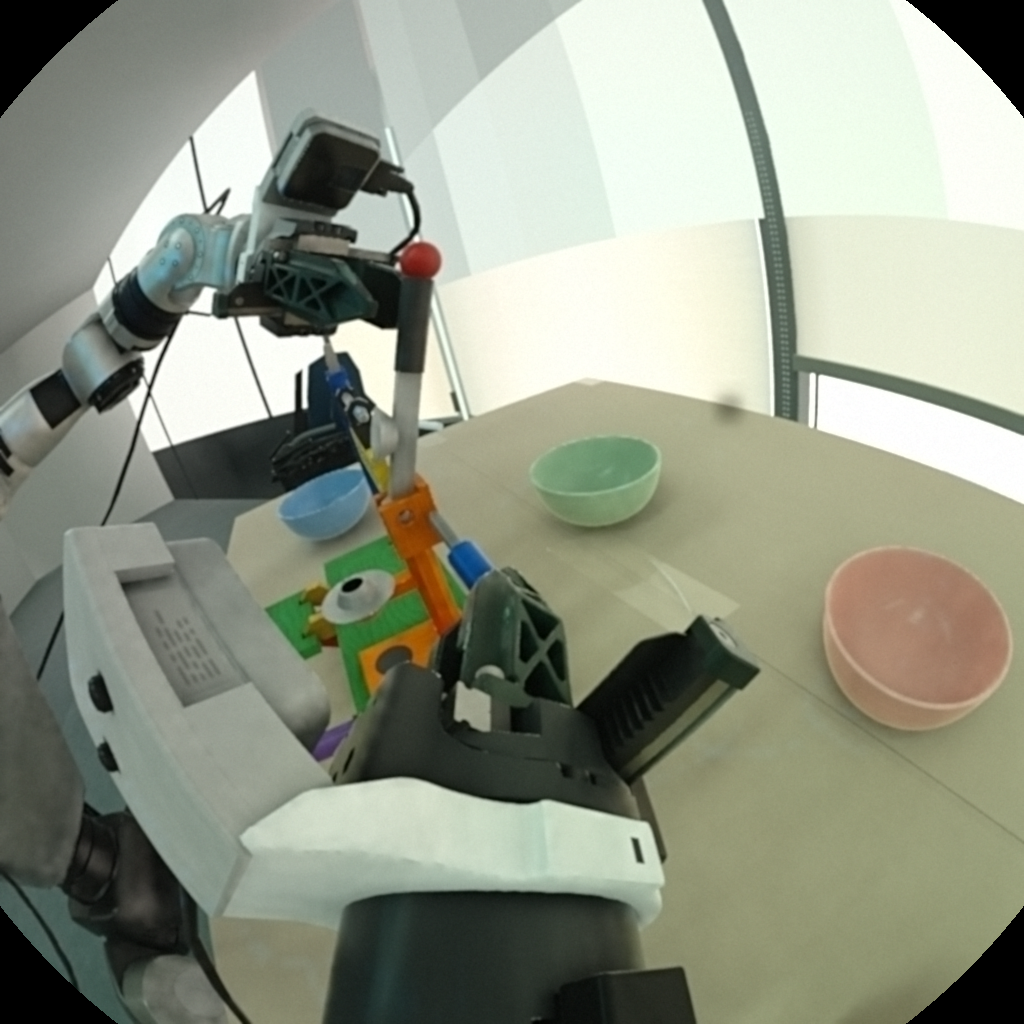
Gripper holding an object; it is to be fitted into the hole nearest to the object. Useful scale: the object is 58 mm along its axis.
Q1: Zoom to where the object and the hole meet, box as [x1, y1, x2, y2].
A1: [360, 470, 470, 580]
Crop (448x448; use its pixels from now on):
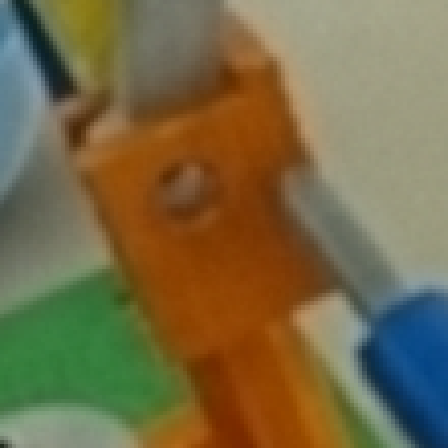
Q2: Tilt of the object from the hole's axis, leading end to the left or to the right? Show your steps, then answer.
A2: Leading end at (292, 179)
20 mm back along its center line: (387, 305)
If it were straight, that would be at (355, 258)
The difference has a component of 33.4 px to the right
At about 10.13 px/mm, that's 33.4 / 10.13 = 3.3 mm
Its back end leans asin(3.3 / 20) = 9° that way, so its leading end points to the left
Final answer: left
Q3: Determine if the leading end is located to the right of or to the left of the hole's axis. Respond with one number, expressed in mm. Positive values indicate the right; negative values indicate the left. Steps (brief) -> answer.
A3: Leading end at (292, 179), hole at (185, 196)
Gap along the axis ≈ 2.7 mm
Pushed straight in, it lands at (285, 170)
Its miss has a component of 102.6 px to the right
Scale that way ≈ 9.4 px/mm
Offset = 102.6 / 9.4 = 10.9 mm
Final answer: 10.9
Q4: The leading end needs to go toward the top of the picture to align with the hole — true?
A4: no
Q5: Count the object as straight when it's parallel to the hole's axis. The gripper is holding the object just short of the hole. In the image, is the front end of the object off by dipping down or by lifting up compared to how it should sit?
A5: up
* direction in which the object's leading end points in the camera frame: [-0.56, -0.60, 0.56]
